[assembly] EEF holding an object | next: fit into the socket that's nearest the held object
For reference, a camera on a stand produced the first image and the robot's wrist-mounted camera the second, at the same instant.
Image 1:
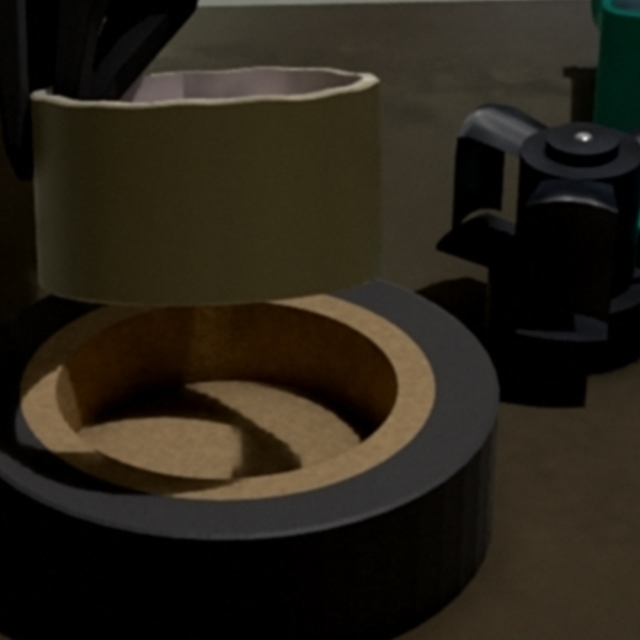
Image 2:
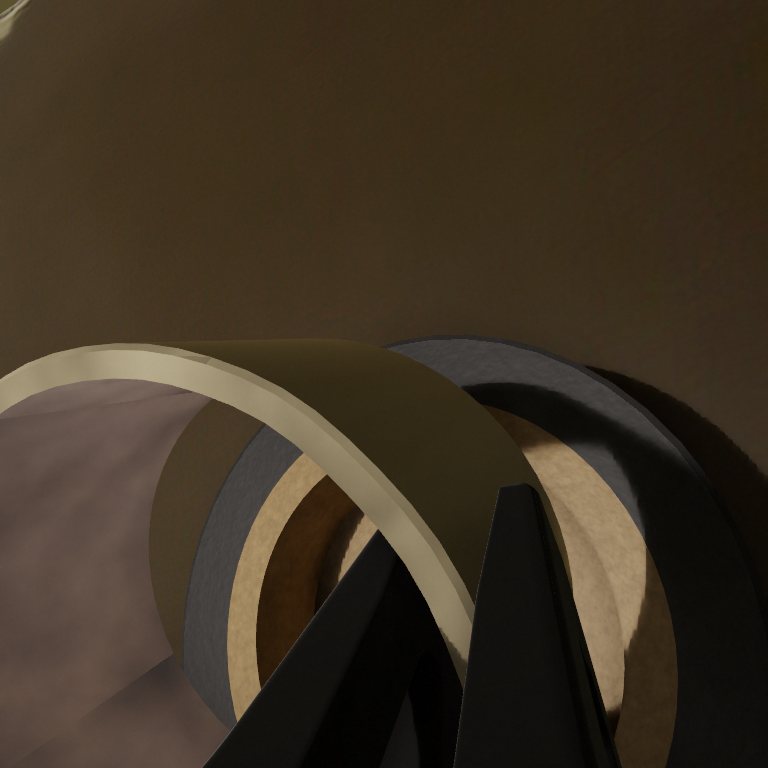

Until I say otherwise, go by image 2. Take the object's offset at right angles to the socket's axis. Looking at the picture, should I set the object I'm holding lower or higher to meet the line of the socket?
lower

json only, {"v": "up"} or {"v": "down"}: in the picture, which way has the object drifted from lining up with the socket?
{"v": "up"}

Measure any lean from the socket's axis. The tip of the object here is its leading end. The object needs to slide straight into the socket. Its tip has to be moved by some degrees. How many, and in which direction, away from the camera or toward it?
4 degrees, toward the camera.

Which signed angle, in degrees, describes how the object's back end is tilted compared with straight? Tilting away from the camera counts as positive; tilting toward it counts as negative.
-4°
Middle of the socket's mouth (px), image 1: x=225, y=385
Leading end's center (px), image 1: x=209, y=277
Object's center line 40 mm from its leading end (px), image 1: x=204, y=114
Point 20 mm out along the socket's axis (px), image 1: x=225, y=317
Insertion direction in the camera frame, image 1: [0.06, 0.82, 0.57]
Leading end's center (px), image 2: x=325, y=579
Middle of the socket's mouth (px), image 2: x=414, y=633
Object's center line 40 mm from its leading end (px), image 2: x=176, y=697
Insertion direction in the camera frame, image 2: [0.47, 0.24, 0.85]
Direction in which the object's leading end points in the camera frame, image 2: [0.36, -0.08, 0.93]
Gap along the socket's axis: 38.1 mm
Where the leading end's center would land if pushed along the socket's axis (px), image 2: x=418, y=577
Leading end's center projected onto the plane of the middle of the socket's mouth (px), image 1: x=211, y=408

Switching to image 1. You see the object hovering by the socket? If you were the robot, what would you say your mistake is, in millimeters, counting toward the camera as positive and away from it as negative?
+11.3 mm

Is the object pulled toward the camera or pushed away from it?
pulled
